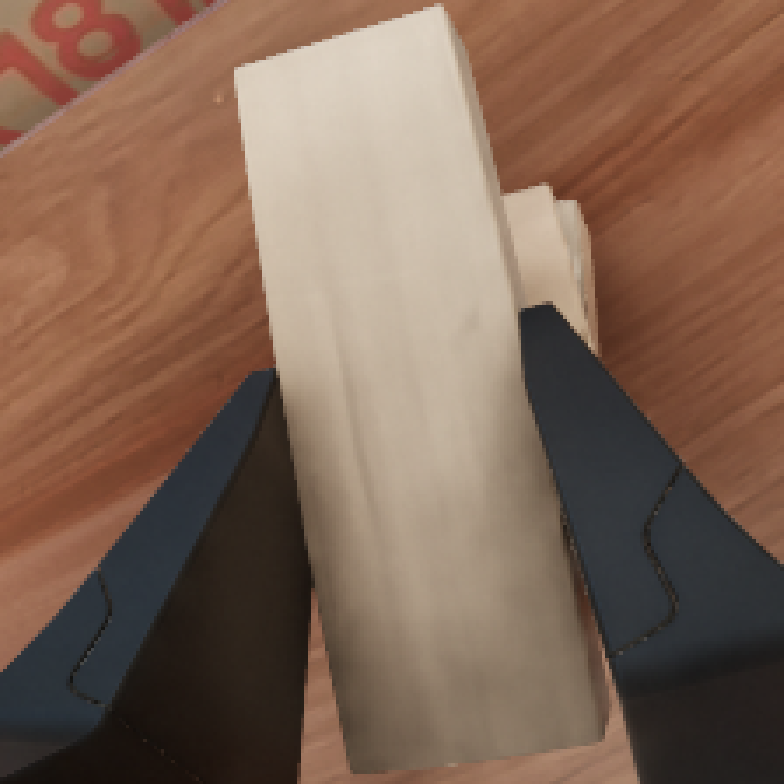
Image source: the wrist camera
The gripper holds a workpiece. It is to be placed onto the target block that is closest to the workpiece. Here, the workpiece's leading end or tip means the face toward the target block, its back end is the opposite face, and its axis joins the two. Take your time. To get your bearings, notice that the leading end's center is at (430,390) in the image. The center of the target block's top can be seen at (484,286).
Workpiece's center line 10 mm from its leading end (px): (411,386)
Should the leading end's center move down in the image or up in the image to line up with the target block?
Up
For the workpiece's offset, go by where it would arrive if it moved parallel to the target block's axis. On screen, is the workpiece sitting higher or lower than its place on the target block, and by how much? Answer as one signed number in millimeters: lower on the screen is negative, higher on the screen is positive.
-18 mm
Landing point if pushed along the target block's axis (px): (473,399)
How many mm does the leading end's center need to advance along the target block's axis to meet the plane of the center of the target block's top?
Unclear when looking along the axis: roughly 25 to 41 mm. A side view would settle it.
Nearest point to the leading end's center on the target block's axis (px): (445,250)
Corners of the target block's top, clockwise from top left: (381,224), (551,179), (594,351), (414,393)
